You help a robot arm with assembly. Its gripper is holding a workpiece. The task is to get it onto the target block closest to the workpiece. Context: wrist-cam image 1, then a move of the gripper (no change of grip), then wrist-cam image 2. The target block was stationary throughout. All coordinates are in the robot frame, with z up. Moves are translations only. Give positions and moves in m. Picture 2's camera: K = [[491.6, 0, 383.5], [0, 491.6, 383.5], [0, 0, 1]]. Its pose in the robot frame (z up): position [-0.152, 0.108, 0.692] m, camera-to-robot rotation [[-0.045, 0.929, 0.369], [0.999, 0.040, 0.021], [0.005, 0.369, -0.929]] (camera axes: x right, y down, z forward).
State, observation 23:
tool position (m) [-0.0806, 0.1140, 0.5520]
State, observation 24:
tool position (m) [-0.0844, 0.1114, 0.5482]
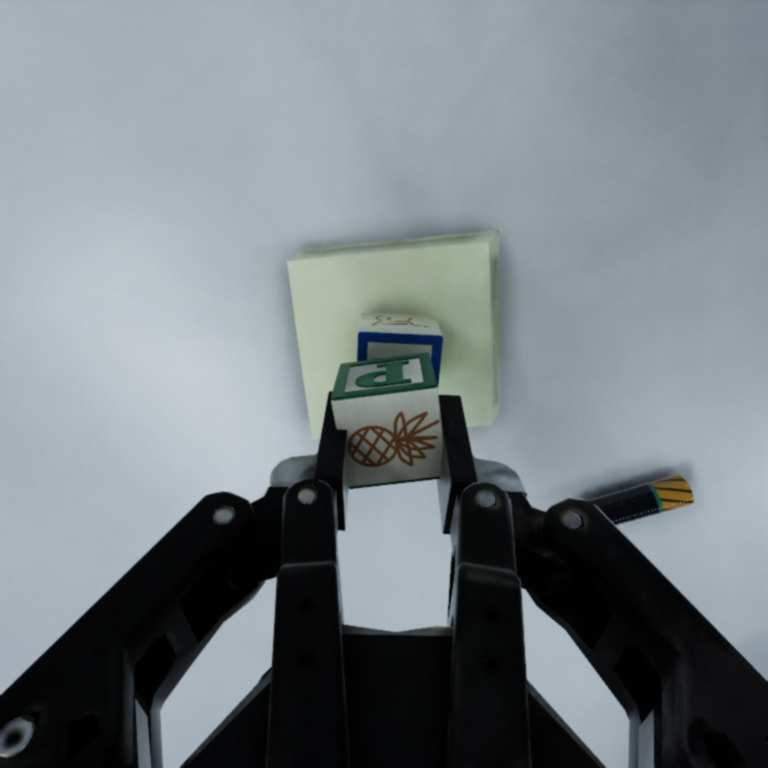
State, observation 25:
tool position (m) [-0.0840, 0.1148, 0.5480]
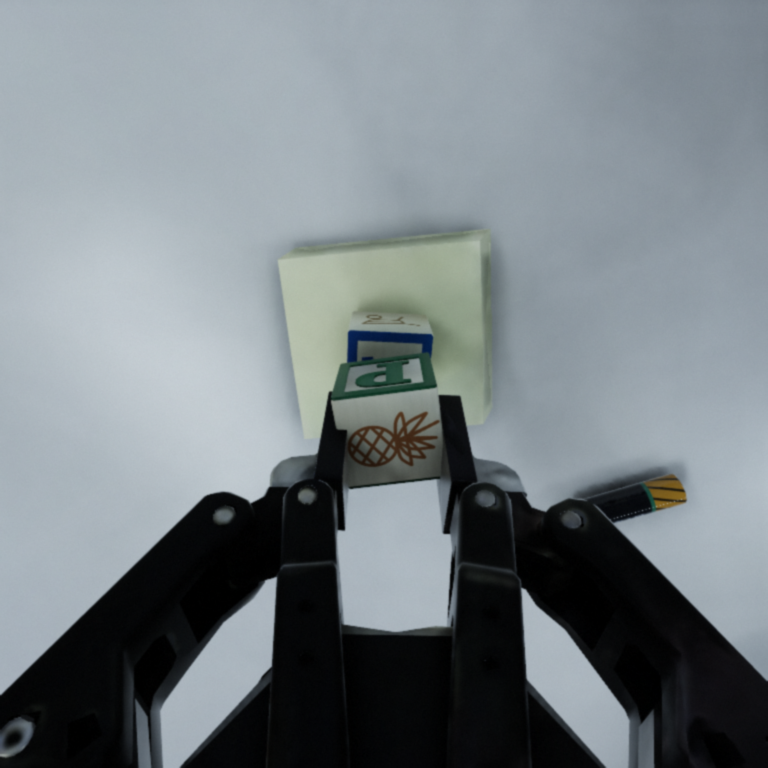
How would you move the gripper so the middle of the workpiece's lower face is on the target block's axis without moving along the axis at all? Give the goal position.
[-0.0896, 0.1140, 0.5480]

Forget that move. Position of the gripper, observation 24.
[-0.0844, 0.1114, 0.5482]

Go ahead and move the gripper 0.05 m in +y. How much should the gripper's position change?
[0.0000, 0.0500, 0.0000]
